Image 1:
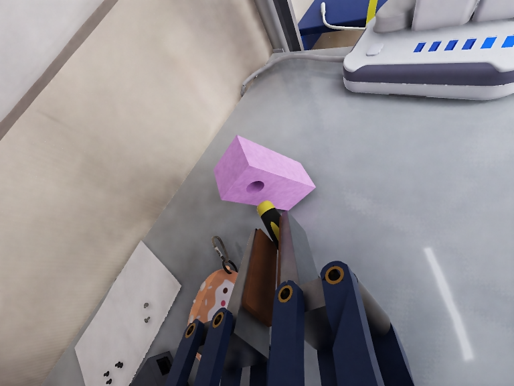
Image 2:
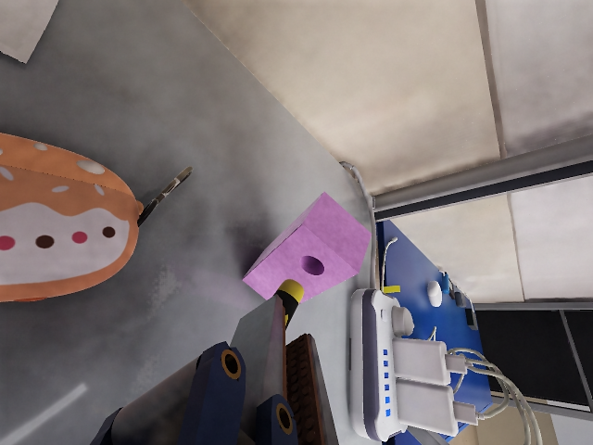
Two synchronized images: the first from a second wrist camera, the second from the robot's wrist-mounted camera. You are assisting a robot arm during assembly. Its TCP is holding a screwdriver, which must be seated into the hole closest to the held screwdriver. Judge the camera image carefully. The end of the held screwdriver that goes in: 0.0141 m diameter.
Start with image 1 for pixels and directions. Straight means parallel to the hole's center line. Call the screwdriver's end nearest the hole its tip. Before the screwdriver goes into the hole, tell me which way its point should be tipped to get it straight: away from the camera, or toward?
Away
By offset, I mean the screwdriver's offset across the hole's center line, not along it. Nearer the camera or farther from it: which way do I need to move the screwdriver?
Nearer the camera.
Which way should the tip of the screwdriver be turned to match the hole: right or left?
Right
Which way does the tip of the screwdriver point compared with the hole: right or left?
Left
